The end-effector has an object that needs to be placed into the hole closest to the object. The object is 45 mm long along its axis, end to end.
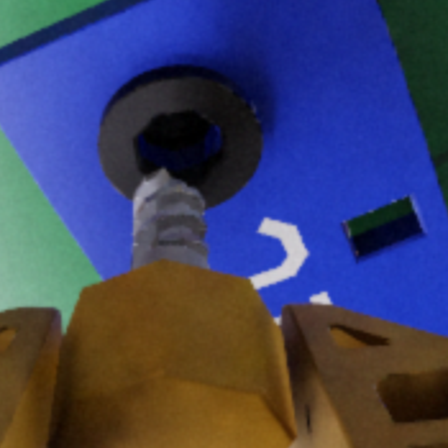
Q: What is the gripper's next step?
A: Move the object 1.9 mm to the right and 5.8 mm nearer to the camera. Then push it straight in.

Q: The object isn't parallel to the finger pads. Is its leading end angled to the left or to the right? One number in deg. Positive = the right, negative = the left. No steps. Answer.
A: 0

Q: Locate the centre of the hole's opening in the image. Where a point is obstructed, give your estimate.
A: [180, 149]

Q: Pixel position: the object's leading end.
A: [169, 193]

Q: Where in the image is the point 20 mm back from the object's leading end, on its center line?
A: [170, 288]

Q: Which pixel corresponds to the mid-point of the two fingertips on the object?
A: [174, 340]

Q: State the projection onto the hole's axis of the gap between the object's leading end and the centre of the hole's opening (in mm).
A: 2.6

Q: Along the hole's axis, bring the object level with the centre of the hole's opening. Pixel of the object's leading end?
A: [168, 182]

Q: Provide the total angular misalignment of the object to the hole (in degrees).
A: 1

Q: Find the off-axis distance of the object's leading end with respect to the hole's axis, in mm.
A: 6.1
